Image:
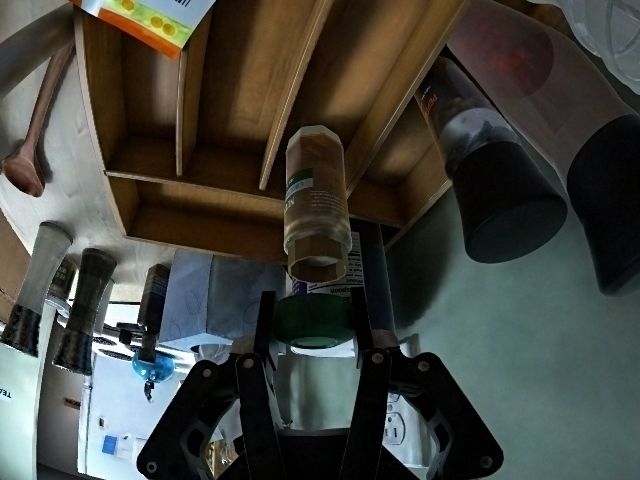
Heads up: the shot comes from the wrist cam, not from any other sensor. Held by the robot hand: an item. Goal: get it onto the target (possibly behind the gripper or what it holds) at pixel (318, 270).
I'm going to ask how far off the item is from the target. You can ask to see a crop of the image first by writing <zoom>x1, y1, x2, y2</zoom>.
<zoom>200, 200, 380, 380</zoom>
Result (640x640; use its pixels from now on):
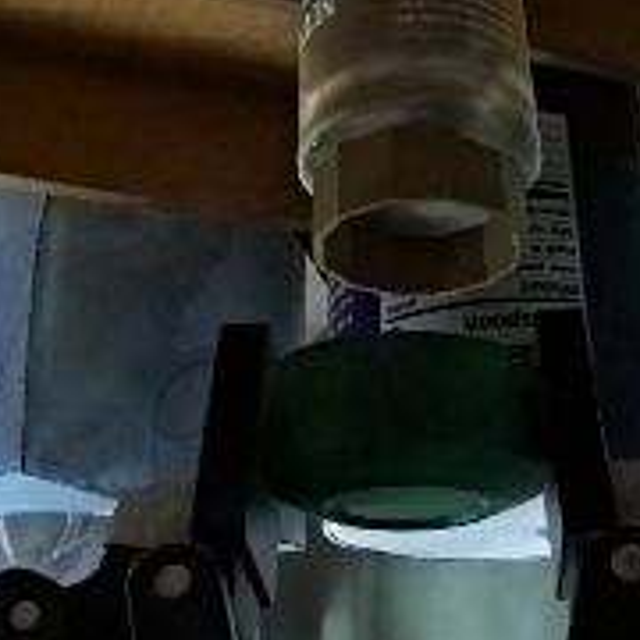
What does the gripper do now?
Shift the item 2.7 mm right and 6.8 mm farther from the camera. Then guide it straight on.
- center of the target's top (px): (419, 252)
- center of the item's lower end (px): (405, 386)
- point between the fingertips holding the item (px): (405, 350)
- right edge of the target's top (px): (529, 249)
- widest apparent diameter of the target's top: 216 px
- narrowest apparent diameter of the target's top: 99 px
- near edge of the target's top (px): (419, 196)
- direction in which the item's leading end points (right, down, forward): [-0.02, -0.82, 0.57]
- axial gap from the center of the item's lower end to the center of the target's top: 25.3 mm
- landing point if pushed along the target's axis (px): (402, 232)
